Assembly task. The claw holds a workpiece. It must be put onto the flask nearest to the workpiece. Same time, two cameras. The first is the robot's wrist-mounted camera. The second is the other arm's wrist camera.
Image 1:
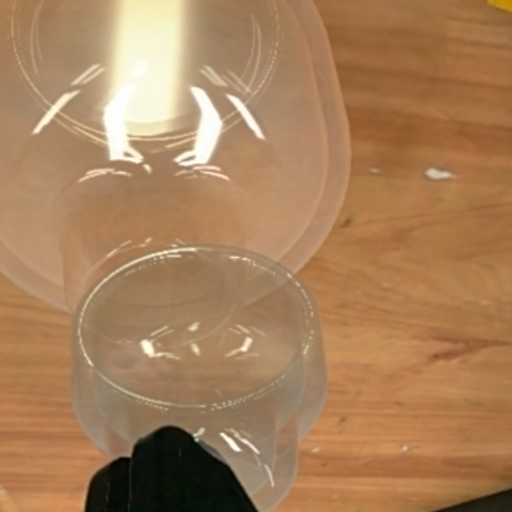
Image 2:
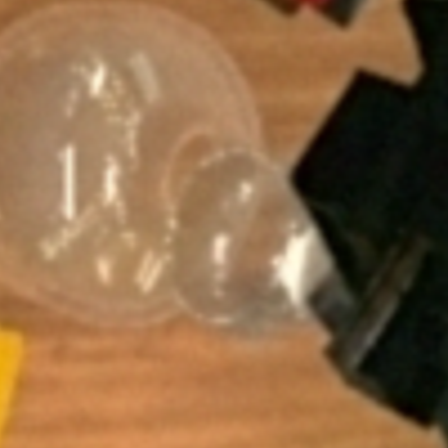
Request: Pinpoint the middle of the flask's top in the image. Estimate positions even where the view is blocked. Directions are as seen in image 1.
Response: (156, 298)
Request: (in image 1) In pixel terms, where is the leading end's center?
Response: (196, 332)
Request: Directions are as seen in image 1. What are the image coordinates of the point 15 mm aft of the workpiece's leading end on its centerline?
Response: (201, 407)
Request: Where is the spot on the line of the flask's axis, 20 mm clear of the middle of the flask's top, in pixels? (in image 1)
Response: (159, 394)
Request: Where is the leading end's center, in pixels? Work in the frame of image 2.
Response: (229, 236)
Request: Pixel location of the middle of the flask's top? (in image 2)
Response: (210, 183)
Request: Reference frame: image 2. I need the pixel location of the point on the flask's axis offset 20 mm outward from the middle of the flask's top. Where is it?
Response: (265, 196)
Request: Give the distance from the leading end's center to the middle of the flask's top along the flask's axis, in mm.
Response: 14
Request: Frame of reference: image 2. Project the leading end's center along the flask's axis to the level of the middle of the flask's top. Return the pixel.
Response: (190, 226)
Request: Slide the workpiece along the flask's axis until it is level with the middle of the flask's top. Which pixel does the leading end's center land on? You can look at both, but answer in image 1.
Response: (192, 264)
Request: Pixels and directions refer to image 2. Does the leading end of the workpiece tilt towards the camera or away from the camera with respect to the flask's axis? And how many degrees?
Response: 1° towards
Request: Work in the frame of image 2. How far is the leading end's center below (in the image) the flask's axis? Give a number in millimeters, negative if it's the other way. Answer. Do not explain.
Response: 10
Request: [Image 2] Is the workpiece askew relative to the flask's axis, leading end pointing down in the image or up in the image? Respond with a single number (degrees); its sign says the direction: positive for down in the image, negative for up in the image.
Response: -3
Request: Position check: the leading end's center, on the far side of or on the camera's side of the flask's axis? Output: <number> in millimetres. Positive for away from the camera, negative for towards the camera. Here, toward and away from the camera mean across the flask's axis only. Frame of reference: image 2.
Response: -3
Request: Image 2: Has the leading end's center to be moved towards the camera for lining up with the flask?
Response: No
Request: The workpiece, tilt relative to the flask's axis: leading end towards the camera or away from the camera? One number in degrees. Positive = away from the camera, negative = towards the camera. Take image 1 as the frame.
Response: 3
